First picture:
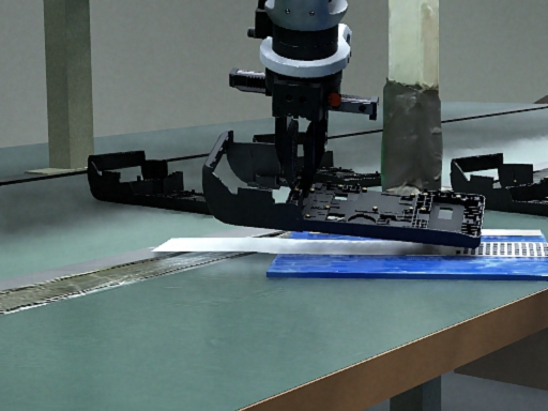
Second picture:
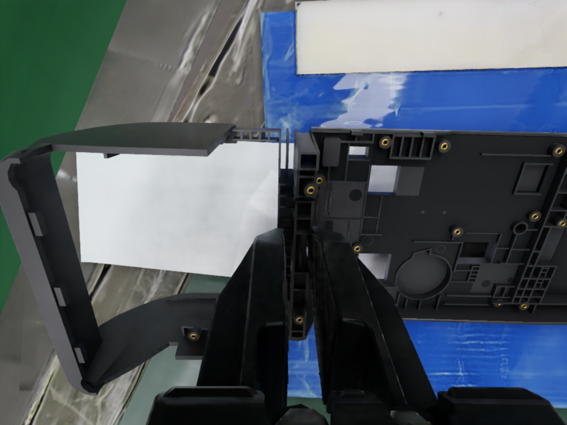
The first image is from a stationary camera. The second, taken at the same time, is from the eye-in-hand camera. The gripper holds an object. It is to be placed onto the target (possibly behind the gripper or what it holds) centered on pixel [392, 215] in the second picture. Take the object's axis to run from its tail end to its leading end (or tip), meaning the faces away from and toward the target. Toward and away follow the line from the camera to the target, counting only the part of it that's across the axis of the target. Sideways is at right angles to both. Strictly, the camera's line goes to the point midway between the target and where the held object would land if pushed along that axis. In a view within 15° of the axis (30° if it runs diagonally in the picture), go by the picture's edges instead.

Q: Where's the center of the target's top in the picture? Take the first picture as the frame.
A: (355, 246)

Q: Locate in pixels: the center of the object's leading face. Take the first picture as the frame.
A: (355, 215)

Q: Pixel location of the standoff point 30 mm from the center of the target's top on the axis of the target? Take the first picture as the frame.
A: (355, 208)

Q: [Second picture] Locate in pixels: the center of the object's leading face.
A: (409, 225)

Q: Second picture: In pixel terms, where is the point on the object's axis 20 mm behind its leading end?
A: (430, 252)

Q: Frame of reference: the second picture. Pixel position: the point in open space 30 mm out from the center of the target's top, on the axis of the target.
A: (413, 225)

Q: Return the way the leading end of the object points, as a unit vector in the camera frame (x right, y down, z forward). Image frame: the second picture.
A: [0.00, -0.42, 0.91]

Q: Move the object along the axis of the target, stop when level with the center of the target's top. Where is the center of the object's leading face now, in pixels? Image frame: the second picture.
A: (392, 217)

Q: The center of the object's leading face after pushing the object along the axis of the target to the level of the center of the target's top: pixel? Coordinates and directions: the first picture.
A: (355, 246)

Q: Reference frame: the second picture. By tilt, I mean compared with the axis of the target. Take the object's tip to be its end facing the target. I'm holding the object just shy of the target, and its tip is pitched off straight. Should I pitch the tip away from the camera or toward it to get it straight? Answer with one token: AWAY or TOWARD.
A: AWAY

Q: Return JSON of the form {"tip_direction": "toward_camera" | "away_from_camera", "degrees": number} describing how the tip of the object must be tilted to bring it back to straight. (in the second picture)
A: {"tip_direction": "away_from_camera", "degrees": 12}

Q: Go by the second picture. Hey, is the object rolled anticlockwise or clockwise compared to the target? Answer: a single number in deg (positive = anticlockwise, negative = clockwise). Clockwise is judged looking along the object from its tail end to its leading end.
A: -1

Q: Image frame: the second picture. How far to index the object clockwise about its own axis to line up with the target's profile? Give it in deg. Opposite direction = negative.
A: -1

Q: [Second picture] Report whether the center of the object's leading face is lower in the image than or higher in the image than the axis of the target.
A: Lower

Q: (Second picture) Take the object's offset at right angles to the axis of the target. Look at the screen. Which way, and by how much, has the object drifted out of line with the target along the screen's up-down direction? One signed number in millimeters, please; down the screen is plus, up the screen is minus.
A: +0.9 mm

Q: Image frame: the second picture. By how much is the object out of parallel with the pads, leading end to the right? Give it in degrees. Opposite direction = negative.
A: 1

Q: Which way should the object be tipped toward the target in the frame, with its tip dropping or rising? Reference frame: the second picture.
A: dropping

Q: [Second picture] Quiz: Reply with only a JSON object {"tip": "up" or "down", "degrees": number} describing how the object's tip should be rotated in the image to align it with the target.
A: {"tip": "down", "degrees": 14}

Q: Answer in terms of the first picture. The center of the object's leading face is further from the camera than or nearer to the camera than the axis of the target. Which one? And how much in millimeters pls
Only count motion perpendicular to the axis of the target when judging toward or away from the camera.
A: 0.9 mm nearer

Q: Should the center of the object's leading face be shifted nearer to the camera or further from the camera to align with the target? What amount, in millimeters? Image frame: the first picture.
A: 0.9 mm further
